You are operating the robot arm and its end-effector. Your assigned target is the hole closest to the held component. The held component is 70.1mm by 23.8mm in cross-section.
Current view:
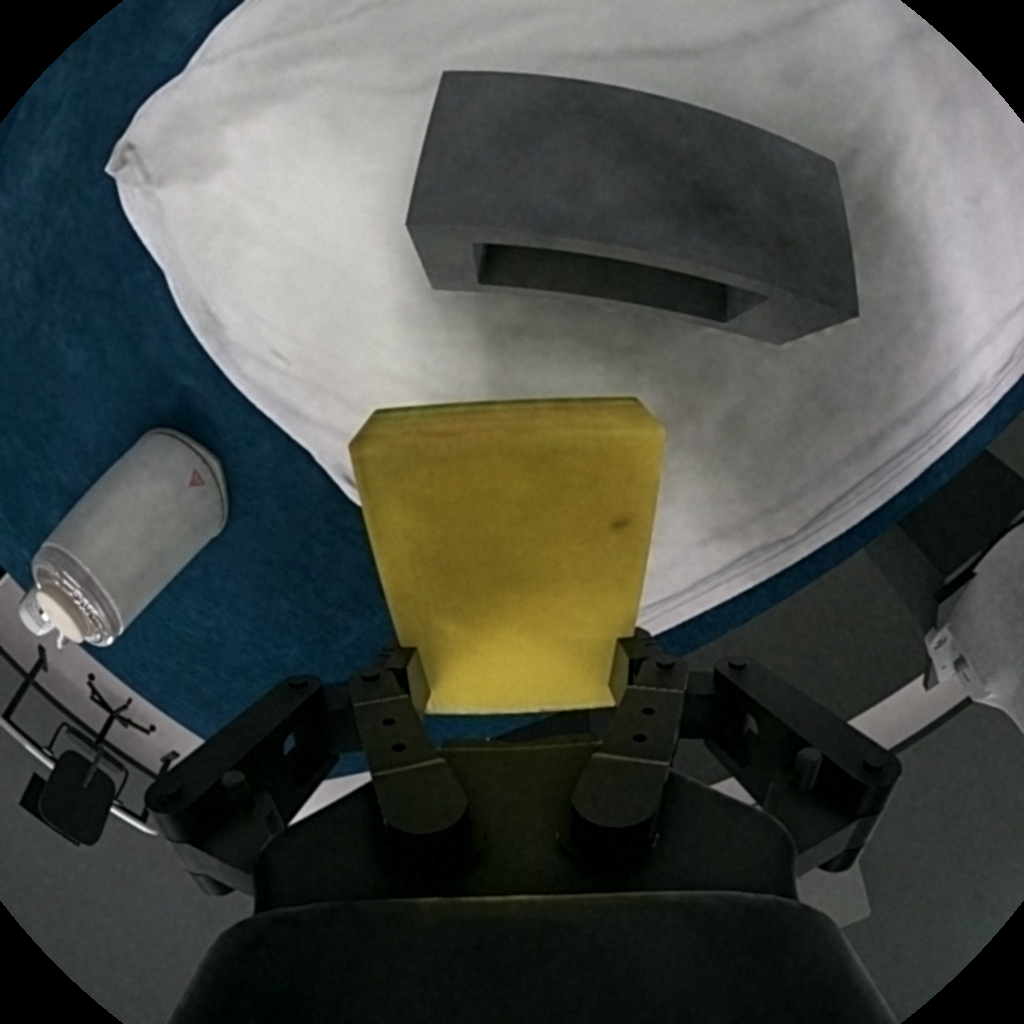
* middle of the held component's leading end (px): (505, 413)
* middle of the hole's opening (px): (620, 282)
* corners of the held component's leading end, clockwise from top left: (373, 408), (638, 395), (668, 427), (345, 443)
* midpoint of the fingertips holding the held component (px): (517, 648)
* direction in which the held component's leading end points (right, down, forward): [-0.04, -0.85, -0.53]
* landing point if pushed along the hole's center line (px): (520, 269)
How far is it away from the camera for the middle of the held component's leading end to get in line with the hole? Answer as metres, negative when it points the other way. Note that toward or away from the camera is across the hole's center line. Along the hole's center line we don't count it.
0.0027
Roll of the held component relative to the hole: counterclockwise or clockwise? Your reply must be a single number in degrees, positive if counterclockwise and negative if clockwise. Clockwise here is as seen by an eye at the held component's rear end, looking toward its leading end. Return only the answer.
-1
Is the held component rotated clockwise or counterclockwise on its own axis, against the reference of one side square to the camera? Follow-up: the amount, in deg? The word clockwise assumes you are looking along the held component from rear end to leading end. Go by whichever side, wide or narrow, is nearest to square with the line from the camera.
1 deg counterclockwise
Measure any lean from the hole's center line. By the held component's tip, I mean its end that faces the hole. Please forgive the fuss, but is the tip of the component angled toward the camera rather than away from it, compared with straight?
Yes
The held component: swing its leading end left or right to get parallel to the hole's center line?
right
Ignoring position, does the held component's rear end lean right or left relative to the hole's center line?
right
